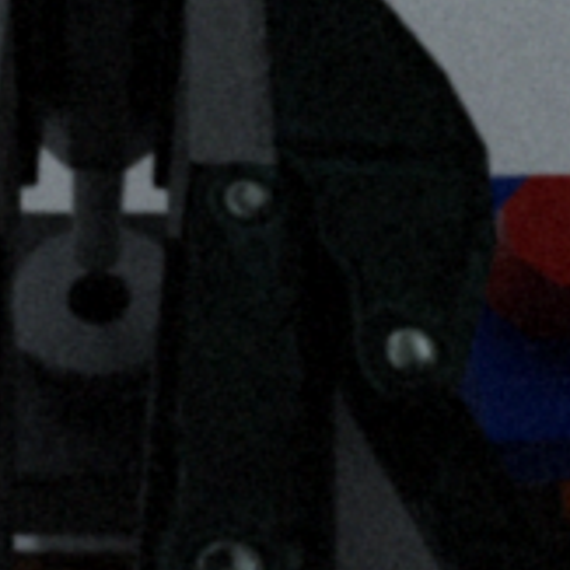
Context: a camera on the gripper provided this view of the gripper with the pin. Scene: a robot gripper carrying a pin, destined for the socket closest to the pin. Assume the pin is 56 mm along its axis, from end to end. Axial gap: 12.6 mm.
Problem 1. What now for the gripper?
Shift the pin 2 mm further from the camera. Then guide it straight in.
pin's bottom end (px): (96, 256)
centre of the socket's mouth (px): (99, 297)
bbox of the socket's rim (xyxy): [72, 275, 126, 320]
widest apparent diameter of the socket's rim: 54 px
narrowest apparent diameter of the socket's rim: 45 px
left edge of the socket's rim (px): (71, 298)
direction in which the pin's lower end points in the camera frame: [0.00, 0.64, 0.77]
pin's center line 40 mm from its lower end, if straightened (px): (91, 20)
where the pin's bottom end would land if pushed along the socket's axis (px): (97, 310)
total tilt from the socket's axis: 2 degrees
